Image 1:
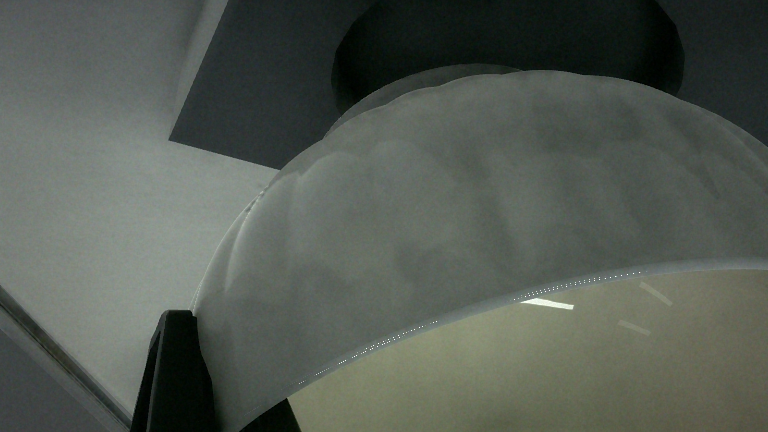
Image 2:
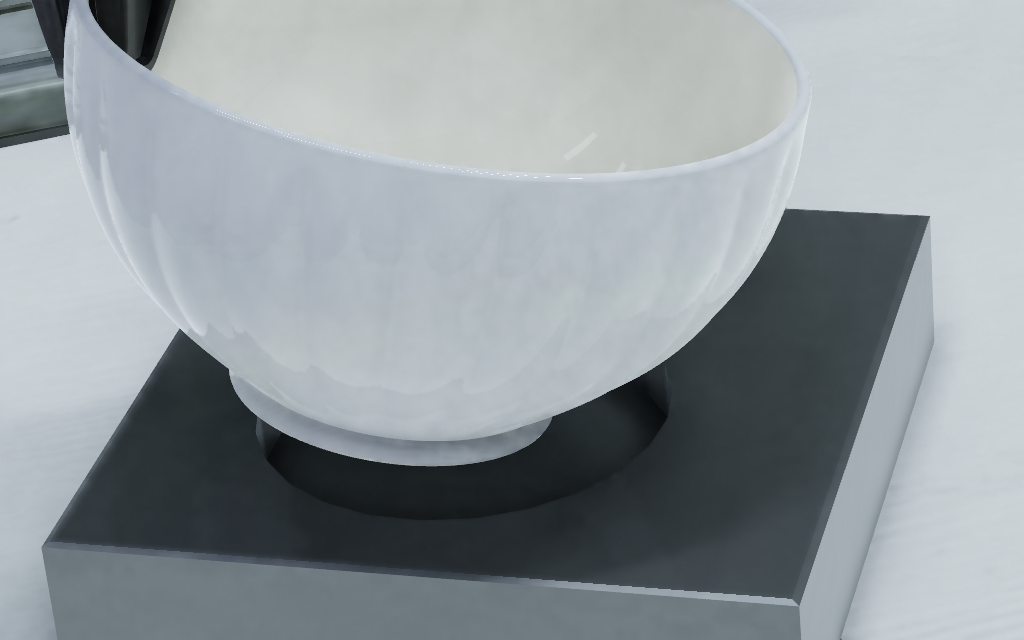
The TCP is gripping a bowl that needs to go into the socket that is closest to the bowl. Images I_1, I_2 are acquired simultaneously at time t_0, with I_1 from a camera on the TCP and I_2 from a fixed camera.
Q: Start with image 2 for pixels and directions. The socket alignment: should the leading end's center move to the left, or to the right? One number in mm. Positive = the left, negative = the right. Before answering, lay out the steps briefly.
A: Leading end at (391, 390), socket at (463, 404)
Gap along the axis ≈ 10.7 mm
Pushed straight in, it lands at (397, 444)
Its miss has a component of 69.6 px to the left
Scale that way ≈ 5.89 px/mm
Offset = 69.6 / 5.89 = 11.8 mm
Final answer: -11.8
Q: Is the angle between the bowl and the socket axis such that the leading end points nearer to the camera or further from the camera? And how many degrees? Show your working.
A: If it were straight, the bowl would be seen about 59° from end-on
It's seen about 64° from end-on
Its rear end leans 64 - 59 = 5° further from the camera, so its leading end points nearer to the camera
Final answer: Nearer, 5 degrees
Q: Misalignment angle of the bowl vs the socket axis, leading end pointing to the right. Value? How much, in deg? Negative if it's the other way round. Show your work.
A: Leading end at (391, 390)
50 mm back along its center line: (431, 115)
If it were straight, that would be at (360, 126)
The difference has a component of 72.2 px to the right
At about 6.2 px/mm, that's 72.2 / 6.2 = 11.6 mm
Its rear end leans asin(11.6 / 50) = 13° that way, so its leading end points to the left
Final answer: -13
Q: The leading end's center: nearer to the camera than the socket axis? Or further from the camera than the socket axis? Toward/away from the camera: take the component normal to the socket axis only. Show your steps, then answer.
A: Image 2: leading end at (391, 390), socket at (463, 404)
Image 1: leading end at (439, 155), socket at (504, 88)
Let g be the gap along the axis, d the offset away from image 2's camera, and s the offset to the right in image 2
s ≈ -11.8 mm
In image 2 it looks 3.6 mm out along the axis: 0.85 g + 0.52 d + 0.01 s = 3.6
In image 1 it looks 13.0 mm out along the axis: 0.78 g - 0.61 d + 0.15 s = 13.0
Solving: g = 10.8 mm, d = -10.4 mm
Final answer: Nearer
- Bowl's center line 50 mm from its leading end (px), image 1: (507, 371)
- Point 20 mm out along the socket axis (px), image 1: (507, 169)
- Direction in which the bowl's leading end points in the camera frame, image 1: [-0.21, -0.81, 0.55]
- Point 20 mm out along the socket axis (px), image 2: (452, 303)
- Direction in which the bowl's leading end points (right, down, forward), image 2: [-0.14, 0.90, 0.42]
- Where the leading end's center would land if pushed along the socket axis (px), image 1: (439, 115)
